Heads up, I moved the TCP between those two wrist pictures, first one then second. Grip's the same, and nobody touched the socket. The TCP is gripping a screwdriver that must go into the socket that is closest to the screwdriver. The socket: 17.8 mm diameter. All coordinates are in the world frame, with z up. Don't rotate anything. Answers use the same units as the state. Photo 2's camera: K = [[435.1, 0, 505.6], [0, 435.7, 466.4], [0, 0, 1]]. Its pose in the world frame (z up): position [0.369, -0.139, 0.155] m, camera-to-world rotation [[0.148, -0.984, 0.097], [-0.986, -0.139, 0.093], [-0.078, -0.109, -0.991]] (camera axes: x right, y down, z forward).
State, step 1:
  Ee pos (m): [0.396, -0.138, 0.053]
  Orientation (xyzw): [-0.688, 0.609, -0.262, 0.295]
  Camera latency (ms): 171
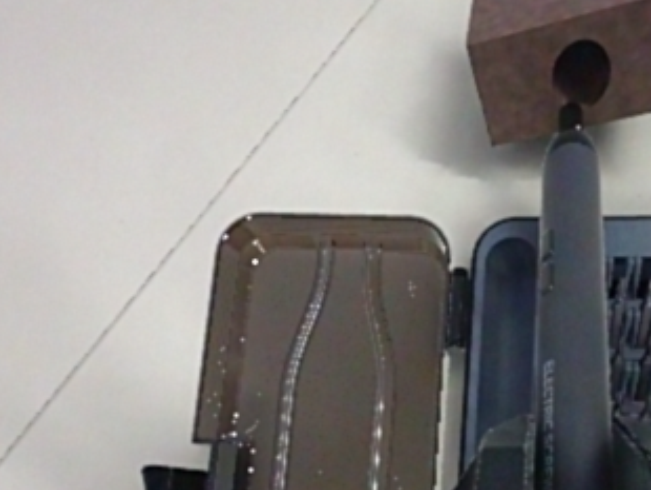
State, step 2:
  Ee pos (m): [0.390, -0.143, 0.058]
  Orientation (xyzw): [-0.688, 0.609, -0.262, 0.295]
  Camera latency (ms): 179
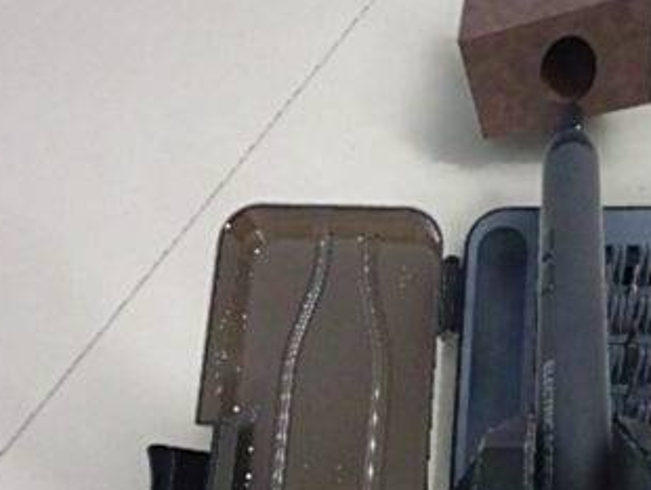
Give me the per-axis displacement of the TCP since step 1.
[-0.006, -0.005, 0.005]
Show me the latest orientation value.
[-0.688, 0.609, -0.262, 0.295]
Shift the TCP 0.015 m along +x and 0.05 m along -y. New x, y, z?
[0.405, -0.193, 0.058]
